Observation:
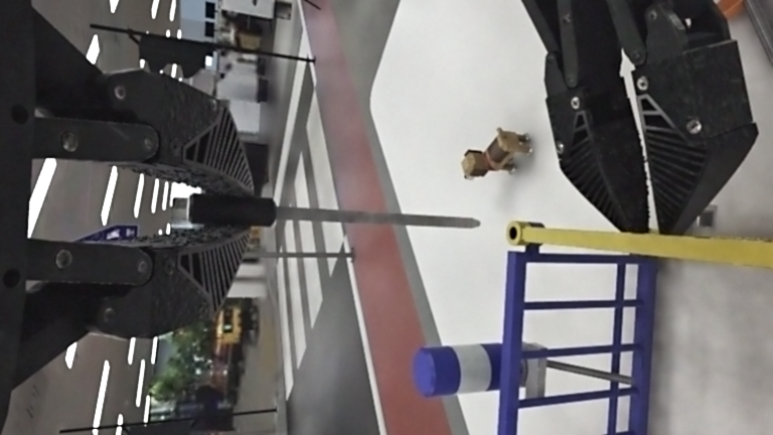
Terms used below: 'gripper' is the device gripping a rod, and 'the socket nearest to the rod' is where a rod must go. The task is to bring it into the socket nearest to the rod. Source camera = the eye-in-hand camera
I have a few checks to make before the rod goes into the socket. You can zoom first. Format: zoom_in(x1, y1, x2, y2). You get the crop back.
zoom_in(420, 150, 570, 300)
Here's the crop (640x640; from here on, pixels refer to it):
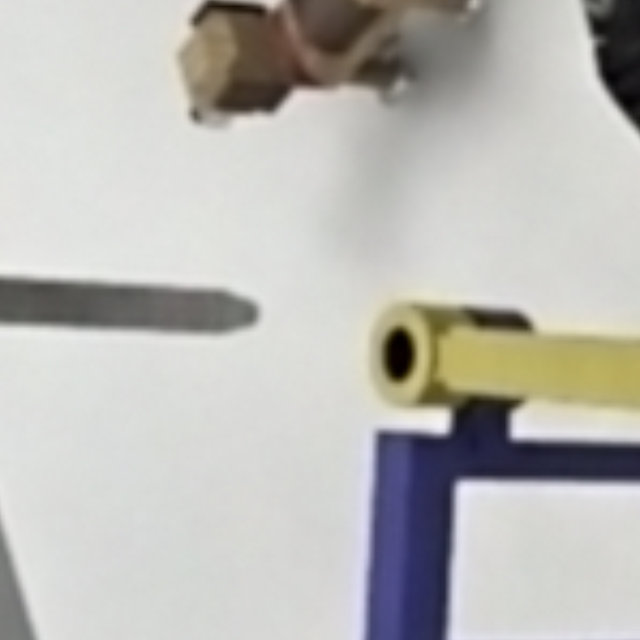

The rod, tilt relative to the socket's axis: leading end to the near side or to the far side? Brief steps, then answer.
If it were straight, the rod would be seen about 58° from end-on
It's seen about 54° from end-on
Its tail end leans 58 - 54 = 4° to the near side, so its leading end points to the far side
So: Far side
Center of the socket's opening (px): (398, 354)
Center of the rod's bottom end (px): (252, 313)
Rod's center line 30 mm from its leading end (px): (47, 302)
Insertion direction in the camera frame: [0.93, 0.04, 0.36]
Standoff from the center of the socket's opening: 22.5 mm
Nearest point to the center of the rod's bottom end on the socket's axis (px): (249, 348)
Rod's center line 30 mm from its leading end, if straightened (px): (38, 303)
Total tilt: 4 degrees
